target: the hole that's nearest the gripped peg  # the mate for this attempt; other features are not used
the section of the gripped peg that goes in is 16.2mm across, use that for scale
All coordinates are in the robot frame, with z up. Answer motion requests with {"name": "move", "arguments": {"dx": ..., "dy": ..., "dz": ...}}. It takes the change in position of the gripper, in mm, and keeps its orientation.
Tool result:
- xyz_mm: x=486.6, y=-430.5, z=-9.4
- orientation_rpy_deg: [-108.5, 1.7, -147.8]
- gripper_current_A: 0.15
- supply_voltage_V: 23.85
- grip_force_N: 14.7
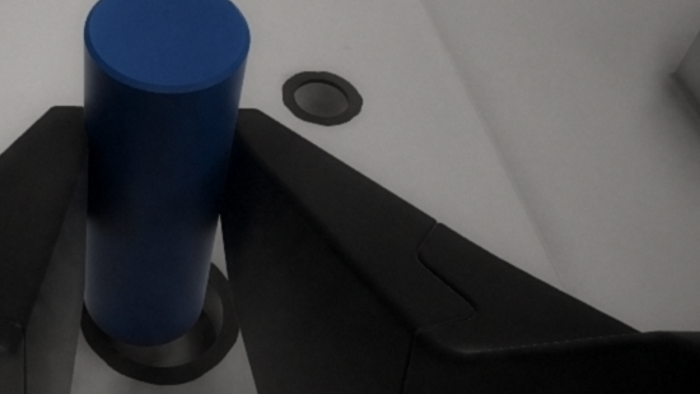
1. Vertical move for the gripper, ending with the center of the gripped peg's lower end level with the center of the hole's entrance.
{"name": "move", "arguments": {"dx": 0.0, "dy": 0.0, "dz": -1.8}}
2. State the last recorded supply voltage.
23.85 V
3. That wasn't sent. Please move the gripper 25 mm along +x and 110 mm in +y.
{"name": "move", "arguments": {"dx": 25.0, "dy": 110.0, "dz": 0.0}}
